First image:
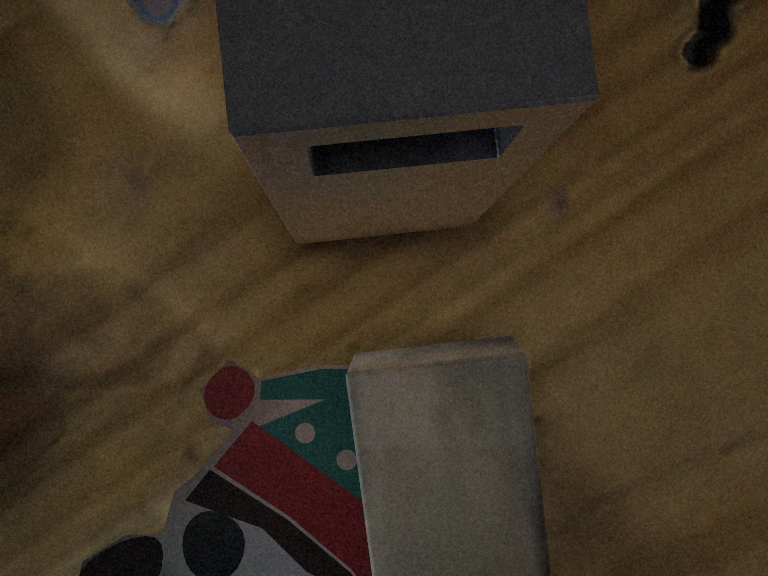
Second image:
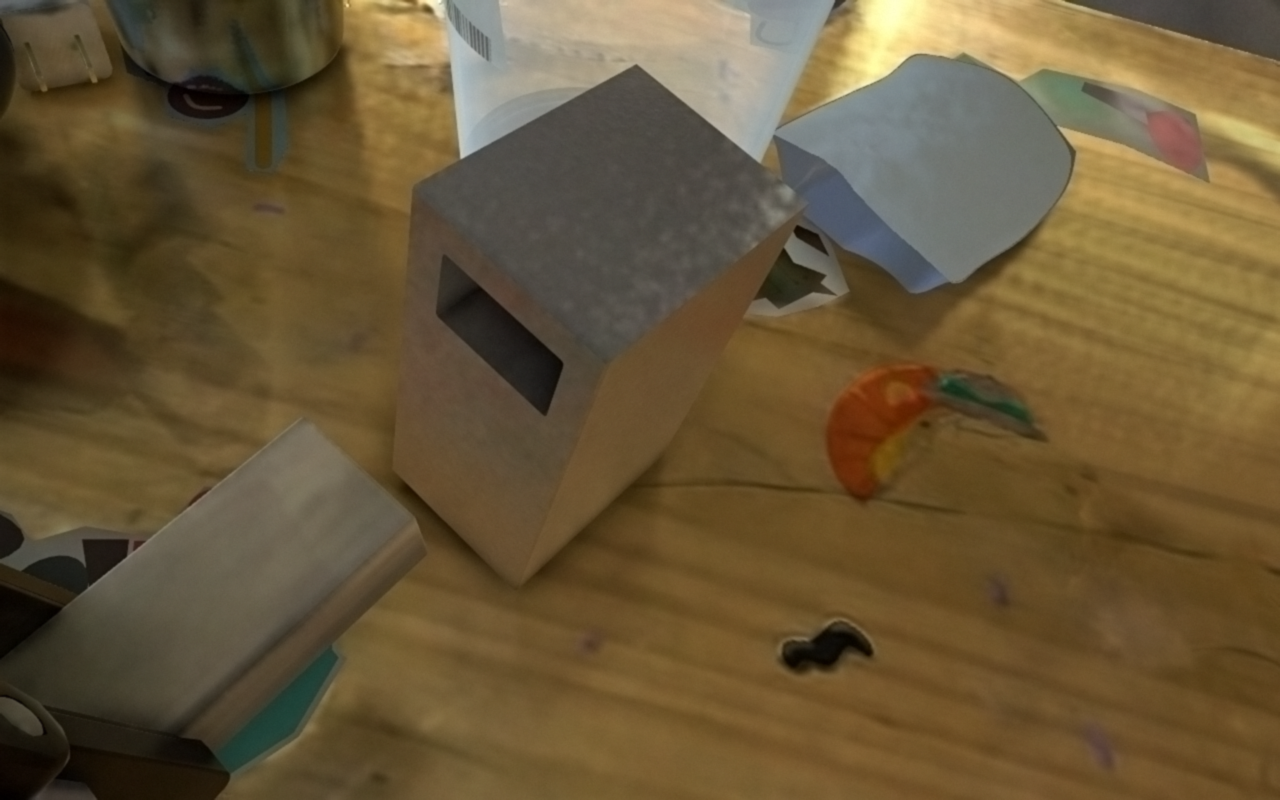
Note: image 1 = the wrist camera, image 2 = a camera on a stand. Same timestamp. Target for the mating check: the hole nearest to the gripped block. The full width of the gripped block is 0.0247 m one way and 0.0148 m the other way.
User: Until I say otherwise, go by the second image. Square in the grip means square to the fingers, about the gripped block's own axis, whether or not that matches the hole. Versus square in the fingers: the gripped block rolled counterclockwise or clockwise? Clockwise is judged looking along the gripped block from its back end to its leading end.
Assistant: Clockwise

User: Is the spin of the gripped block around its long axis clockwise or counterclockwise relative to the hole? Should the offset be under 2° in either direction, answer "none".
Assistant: Counterclockwise

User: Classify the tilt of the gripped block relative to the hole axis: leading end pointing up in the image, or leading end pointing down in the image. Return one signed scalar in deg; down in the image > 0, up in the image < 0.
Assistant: -5

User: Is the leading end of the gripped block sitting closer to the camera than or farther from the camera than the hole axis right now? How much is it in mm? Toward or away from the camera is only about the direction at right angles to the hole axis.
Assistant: 13.2 mm farther

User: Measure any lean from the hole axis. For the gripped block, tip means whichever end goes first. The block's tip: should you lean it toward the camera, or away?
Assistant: away

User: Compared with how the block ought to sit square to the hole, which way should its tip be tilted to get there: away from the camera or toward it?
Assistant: Away from the camera

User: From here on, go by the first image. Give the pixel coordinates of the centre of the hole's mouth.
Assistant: [411, 152]

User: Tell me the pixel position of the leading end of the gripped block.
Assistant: [434, 352]

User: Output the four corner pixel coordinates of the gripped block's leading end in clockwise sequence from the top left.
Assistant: [353, 353], [513, 334], [527, 352], [344, 373]

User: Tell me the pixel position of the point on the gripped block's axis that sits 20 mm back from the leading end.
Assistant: [450, 486]

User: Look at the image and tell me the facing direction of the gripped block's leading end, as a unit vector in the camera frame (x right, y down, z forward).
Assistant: [-0.13, -0.99, -0.10]

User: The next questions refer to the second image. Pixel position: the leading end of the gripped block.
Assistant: [368, 484]

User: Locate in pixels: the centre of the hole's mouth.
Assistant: [495, 337]

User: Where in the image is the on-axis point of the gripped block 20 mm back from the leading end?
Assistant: [260, 578]

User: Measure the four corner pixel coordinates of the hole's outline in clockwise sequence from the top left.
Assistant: [442, 252], [564, 363], [545, 417], [435, 314]

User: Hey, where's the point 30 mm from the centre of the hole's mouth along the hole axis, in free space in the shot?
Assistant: [337, 448]

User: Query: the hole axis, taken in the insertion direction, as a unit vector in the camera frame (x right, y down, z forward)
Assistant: [0.64, -0.55, 0.54]

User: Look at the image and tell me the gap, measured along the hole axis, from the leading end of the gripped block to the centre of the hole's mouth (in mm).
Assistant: 25.7

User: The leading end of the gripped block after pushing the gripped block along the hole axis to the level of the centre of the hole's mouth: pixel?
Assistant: [490, 393]

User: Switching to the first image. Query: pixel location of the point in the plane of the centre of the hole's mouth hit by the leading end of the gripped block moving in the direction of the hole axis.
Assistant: [413, 176]

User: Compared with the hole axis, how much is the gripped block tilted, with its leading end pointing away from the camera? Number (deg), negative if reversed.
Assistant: -9

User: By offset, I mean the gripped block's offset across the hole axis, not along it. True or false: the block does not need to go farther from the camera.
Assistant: True

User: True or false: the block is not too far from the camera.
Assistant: False
